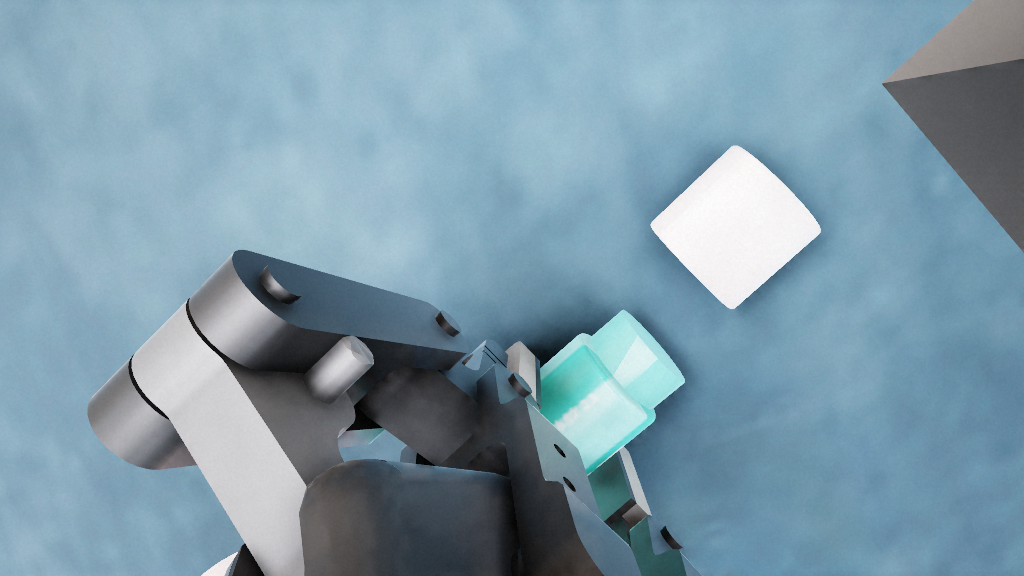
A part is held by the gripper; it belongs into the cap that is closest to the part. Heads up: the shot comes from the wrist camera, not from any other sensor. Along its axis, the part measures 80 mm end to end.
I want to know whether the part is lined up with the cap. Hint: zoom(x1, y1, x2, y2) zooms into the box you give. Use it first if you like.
zoom(520, 90, 850, 420)
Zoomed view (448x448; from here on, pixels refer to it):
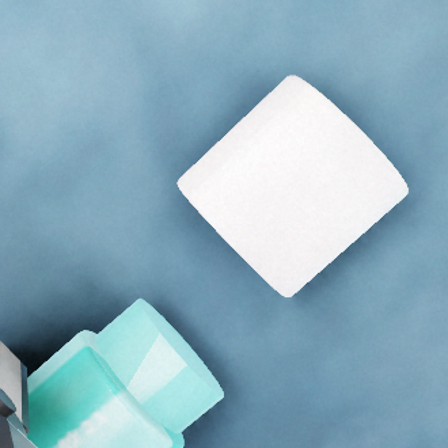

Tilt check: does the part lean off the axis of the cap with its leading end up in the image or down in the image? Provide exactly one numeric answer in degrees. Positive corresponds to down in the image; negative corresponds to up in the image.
1.5

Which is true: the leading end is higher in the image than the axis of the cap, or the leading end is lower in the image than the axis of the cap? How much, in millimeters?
lower, 7.3 mm

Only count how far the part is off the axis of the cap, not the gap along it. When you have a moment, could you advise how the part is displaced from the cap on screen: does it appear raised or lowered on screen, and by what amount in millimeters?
Lowered, 7.3 mm

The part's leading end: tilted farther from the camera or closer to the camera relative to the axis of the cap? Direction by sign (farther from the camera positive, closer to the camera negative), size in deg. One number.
1.5

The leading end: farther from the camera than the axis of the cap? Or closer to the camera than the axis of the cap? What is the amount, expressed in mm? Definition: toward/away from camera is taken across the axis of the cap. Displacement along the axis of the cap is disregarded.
Can't tell exactly from this view: probably between 8.0 mm closer and 10.0 mm farther. I'd look again from closer, or from another side.

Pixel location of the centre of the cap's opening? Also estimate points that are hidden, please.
x=230, y=240

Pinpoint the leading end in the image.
x=181, y=346

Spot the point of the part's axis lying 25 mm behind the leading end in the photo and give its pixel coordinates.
x=69, y=441

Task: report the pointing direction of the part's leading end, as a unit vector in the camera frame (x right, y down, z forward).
[0.72, -0.66, -0.21]

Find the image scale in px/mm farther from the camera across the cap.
0.3

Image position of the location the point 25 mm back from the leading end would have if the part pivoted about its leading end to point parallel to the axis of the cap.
x=72, y=443
